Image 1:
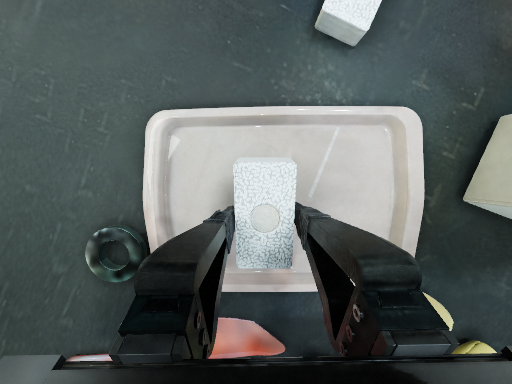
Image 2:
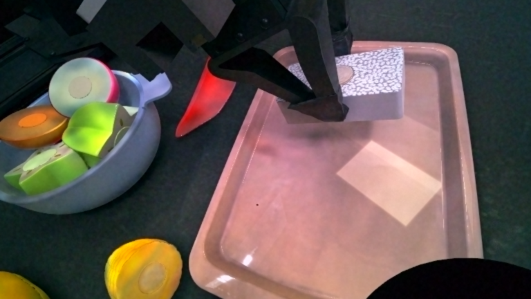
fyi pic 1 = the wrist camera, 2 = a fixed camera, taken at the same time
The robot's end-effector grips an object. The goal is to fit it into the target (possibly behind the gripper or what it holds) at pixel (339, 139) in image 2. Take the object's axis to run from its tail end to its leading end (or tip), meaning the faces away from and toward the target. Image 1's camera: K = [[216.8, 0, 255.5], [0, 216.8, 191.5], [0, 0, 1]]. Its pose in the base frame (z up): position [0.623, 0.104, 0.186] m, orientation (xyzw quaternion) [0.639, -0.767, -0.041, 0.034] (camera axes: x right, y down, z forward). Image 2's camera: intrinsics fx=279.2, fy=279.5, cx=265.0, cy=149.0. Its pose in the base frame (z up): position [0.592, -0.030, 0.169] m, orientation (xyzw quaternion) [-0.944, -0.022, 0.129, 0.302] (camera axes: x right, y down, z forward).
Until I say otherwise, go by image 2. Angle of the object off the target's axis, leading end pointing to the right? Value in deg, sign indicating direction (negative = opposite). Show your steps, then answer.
Leading end at (343, 101)
10 mm back along its center line: (340, 89)
If it were straight, that would be at (342, 89)
The difference has a component of 3.0 px to the left
At about 1.69 px/mm, that's 3.0 / 1.69 = 1.8 mm
Its tail end leans asin(1.8 / 10) = 10° that way, so its leading end points to the right
So: 10
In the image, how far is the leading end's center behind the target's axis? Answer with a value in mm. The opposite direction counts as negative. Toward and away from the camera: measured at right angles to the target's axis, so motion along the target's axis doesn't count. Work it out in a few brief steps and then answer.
Leading end at (343, 101), target at (339, 139)
Gap along the axis ≈ 23.7 mm
Pushed straight in, it lands at (343, 124)
Its miss has a component of 14.4 px away from the viewer
Scale that way ≈ 1.12 px/mm
Offset = 14.4 / 1.12 = 12.9 mm
So: 12.9
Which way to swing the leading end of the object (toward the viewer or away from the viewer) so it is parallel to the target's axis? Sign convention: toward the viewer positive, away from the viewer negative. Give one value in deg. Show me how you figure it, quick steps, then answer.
If it were straight, the object would be seen about 45° from end-on
It's seen about 47° from end-on
Its tail end leans 47 - 45 = 2° away from the viewer, so its leading end points toward the viewer
So: -2
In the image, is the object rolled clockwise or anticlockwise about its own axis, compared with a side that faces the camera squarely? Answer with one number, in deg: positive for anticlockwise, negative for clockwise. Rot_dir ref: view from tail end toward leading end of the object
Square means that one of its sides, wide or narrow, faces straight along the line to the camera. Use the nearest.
-19
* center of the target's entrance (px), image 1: (278, 203)
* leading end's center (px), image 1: (263, 207)
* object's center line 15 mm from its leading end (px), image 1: (264, 215)
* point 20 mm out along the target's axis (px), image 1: (281, 207)
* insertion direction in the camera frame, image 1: [0.00, -0.11, 0.99]
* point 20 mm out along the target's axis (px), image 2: (339, 120)
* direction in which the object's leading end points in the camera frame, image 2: [0.39, 0.59, 0.71]
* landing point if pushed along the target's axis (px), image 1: (262, 202)
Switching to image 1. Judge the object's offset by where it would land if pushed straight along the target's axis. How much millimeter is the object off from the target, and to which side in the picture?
13.1 mm to the left
